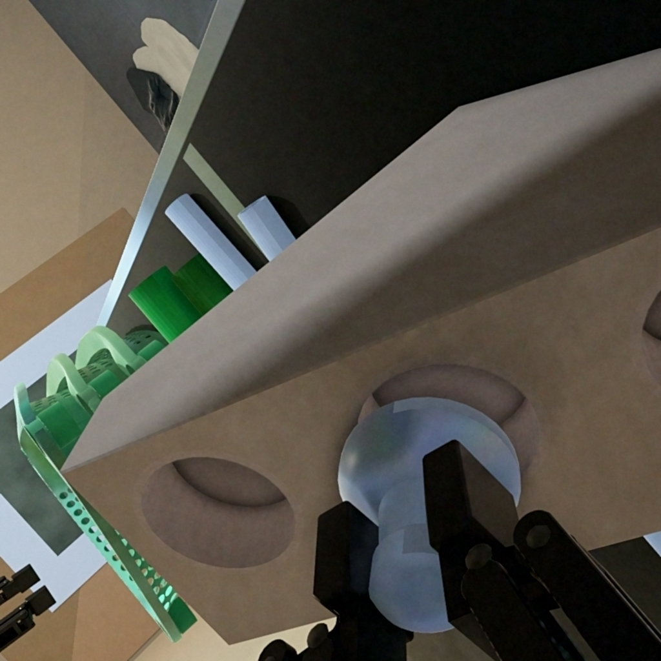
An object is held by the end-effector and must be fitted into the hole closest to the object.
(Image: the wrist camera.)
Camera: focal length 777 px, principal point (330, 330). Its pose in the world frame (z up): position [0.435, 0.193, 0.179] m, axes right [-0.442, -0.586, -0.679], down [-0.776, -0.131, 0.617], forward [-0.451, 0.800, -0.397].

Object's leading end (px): (428, 472)
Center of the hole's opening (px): (447, 436)
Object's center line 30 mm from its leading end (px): (423, 584)
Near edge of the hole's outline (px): (449, 362)
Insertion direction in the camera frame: [0.13, -0.55, 0.82]
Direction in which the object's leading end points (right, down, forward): [0.14, -0.45, 0.88]
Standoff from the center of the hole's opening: 4.7 mm
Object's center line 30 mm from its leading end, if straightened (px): (423, 599)
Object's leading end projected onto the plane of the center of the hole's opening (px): (429, 456)

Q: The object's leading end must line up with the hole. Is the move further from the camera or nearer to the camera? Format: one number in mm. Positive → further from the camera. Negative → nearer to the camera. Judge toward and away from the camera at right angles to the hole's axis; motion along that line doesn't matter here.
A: -5.6

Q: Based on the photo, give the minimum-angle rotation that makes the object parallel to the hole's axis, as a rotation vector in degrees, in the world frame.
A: [-2, -5, -4]

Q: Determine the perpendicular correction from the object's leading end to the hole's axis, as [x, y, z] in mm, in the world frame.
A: [3.8, -4.1, -3.5]

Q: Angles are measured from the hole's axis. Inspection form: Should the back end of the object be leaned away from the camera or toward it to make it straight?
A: The back end should be leaned 6.6° away from the camera.

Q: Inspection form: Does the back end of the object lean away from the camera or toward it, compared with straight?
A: The back end leans 6.6° toward the camera.

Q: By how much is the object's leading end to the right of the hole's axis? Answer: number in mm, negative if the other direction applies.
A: -3.5

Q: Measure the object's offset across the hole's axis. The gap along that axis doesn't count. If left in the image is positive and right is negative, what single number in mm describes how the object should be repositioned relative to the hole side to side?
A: -3.5 mm
